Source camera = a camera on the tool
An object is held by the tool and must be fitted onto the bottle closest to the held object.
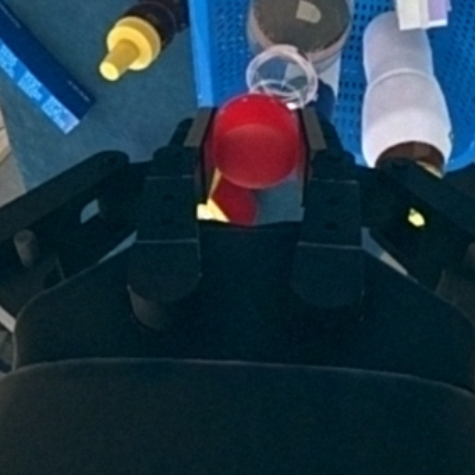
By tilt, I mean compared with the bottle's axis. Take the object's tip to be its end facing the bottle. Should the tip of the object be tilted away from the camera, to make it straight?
No
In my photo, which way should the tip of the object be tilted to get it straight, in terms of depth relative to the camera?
Toward the camera
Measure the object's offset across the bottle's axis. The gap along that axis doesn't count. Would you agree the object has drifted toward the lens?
Yes
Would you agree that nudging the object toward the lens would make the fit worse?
Yes
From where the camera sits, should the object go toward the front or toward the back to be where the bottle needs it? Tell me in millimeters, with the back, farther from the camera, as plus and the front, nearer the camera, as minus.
+7.1 mm
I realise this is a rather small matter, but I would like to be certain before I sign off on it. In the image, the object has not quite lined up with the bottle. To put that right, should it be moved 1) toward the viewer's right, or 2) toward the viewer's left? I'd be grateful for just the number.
1
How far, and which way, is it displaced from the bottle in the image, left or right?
4.0 mm left
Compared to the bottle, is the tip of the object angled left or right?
Left.
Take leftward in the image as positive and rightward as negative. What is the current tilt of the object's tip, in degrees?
9°
